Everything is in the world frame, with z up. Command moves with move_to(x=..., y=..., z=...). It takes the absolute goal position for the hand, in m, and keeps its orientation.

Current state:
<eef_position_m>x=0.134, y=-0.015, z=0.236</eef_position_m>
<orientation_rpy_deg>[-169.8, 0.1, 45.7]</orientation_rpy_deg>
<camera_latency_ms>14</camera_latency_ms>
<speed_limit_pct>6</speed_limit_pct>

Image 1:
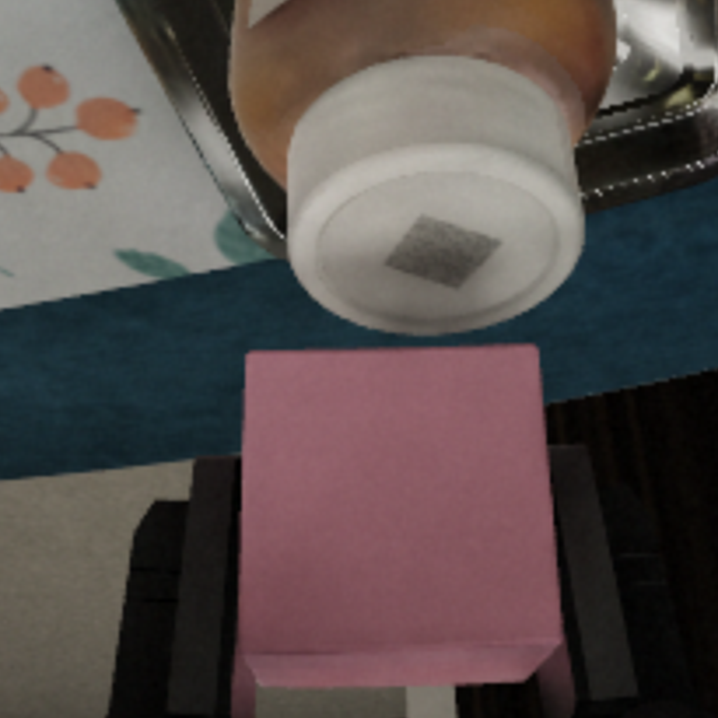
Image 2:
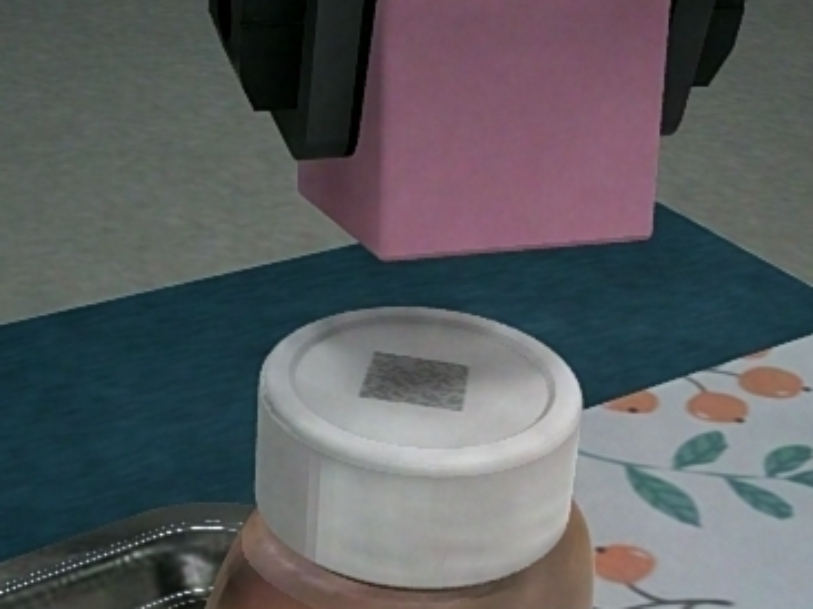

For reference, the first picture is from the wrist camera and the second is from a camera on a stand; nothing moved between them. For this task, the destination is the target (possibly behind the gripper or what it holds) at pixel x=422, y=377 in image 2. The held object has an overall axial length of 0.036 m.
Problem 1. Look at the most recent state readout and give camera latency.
14 ms
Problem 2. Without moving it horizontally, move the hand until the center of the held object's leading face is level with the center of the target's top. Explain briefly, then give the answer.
Now at x=0.134, y=-0.015, z=0.236
Move by x=0.000, y=0.000, z=-0.018
x: 0.134 + 0.000 = 0.134
y: -0.015 + 0.000 = -0.015
z: 0.236 - 0.018 = 0.218
Answer: move_to(x=0.134, y=-0.015, z=0.218)
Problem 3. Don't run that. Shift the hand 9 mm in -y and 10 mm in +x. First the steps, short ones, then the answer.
Now at x=0.134, y=-0.015, z=0.236
Move by x=0.010, y=-0.009, z=0.000
x: 0.134 + 0.010 = 0.144
y: -0.015 - 0.009 = -0.024
z: 0.236 + 0.000 = 0.236
Answer: move_to(x=0.144, y=-0.024, z=0.236)
